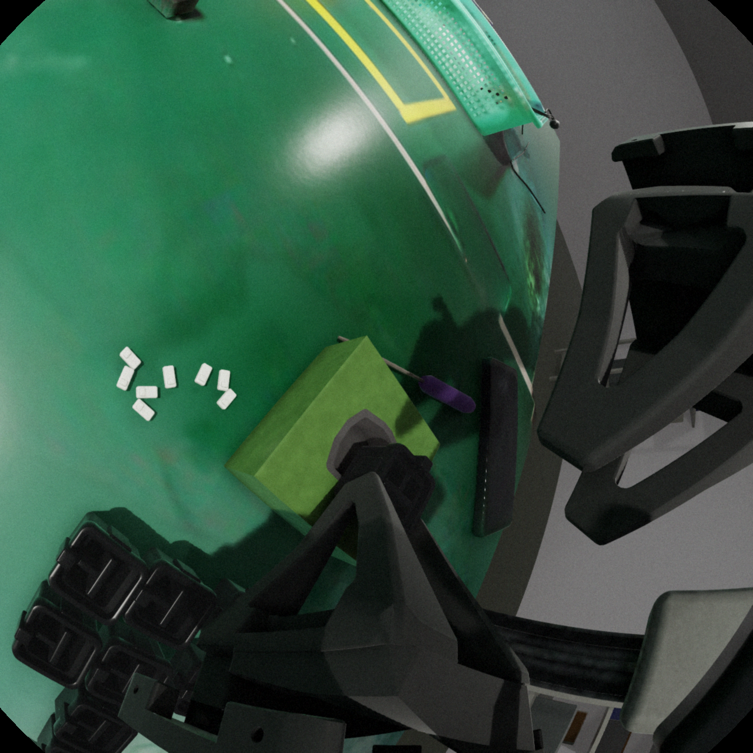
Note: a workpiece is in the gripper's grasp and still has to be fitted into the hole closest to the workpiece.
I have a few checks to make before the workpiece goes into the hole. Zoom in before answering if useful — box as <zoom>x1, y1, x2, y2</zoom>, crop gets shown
<zoom>250, 360, 490, 600</zoom>
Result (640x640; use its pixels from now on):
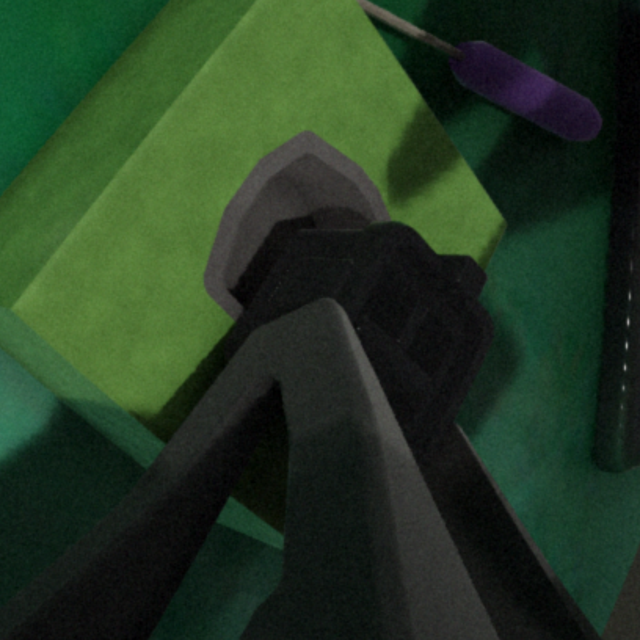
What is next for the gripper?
Tilt the workpiece's tail end 4° away from the camera, pivoting on its leading end. Shift the workpiece 11.2 mm up in the image. Then push it straight in.
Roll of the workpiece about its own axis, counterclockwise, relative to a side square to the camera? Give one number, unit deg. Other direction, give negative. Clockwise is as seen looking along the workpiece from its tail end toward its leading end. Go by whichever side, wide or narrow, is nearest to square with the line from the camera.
-28
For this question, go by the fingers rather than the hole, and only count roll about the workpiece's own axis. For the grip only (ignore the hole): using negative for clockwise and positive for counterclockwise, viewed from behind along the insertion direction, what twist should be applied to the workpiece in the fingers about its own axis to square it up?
-2°
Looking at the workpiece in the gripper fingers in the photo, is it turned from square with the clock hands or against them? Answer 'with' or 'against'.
against
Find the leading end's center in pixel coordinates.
x=310, y=334
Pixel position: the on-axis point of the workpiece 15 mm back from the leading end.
x=373, y=343
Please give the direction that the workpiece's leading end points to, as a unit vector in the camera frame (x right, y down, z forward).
[-0.66, 0.14, 0.73]
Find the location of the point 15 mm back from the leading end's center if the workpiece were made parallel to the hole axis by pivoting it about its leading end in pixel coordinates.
x=377, y=345
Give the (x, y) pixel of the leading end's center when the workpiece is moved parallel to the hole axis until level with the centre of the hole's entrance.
x=302, y=333
